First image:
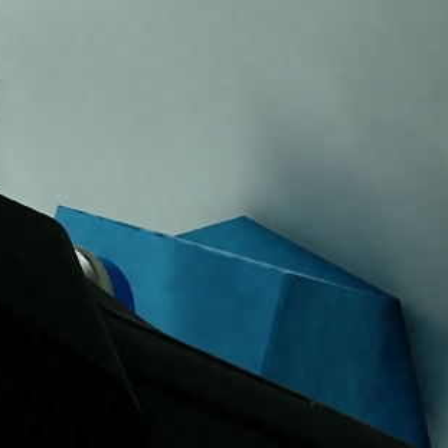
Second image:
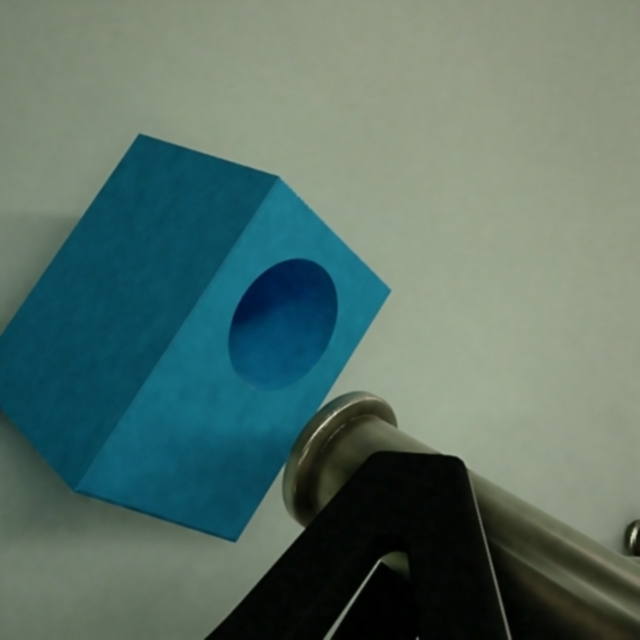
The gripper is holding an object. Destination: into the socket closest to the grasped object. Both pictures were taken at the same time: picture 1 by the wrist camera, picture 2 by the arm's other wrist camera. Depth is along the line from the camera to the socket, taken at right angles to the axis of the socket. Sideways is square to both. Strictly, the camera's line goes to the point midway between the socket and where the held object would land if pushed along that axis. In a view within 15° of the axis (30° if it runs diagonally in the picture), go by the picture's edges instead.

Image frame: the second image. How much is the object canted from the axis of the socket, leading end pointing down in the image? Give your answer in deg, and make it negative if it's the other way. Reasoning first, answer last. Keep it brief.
Leading end at [336, 457]
50 mm back along its center line: [601, 629]
If it were straight, that would be at [598, 634]
The difference has a component of 5.7 px up in the image
At about 7.78 px/mm, that's 5.7 / 7.78 = 0.7 mm
Its back end leans asin(0.7 / 50) = 1° that way, so its leading end points down in the image
Answer: 1
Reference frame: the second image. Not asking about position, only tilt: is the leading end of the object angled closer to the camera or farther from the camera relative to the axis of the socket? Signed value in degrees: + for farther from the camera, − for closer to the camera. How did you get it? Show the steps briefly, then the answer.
If it were straight, the object would be seen about 55° from end-on
It's seen about 55° from end-on
Its back end leans 55 - 55 = 0°
Answer: 0
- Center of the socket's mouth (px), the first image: [88, 315]
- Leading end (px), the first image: [65, 313]
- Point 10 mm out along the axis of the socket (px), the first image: [58, 311]
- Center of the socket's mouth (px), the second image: [286, 326]
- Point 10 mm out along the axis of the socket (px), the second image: [319, 343]
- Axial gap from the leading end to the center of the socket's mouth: 24.3 mm
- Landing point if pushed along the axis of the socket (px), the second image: [254, 401]
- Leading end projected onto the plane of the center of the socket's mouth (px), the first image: [144, 322]
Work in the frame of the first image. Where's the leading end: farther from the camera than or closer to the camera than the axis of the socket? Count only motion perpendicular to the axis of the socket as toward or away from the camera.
Closer
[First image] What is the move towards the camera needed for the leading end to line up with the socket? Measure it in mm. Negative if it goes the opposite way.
-16.5
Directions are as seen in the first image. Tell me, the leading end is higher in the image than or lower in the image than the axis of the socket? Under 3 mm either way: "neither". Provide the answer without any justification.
neither
